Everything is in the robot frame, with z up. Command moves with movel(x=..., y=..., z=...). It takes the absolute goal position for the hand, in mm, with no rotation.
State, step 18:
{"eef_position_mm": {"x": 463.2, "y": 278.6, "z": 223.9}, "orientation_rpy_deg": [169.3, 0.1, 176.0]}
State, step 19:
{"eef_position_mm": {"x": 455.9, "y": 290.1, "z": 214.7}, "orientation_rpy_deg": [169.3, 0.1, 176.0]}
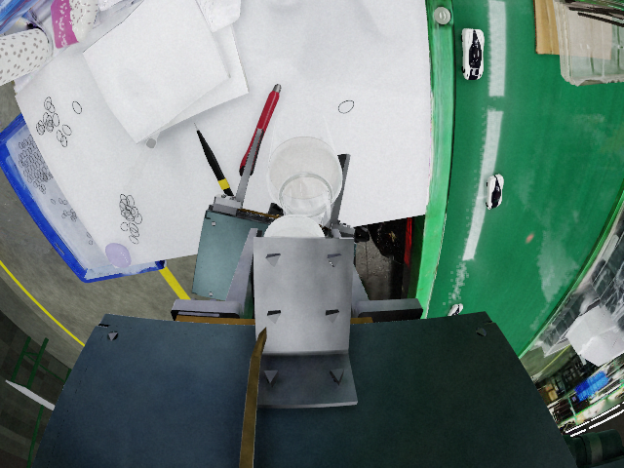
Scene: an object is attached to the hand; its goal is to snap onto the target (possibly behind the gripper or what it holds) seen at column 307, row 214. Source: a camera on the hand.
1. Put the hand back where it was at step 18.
movel(x=463.2, y=278.6, z=223.9)
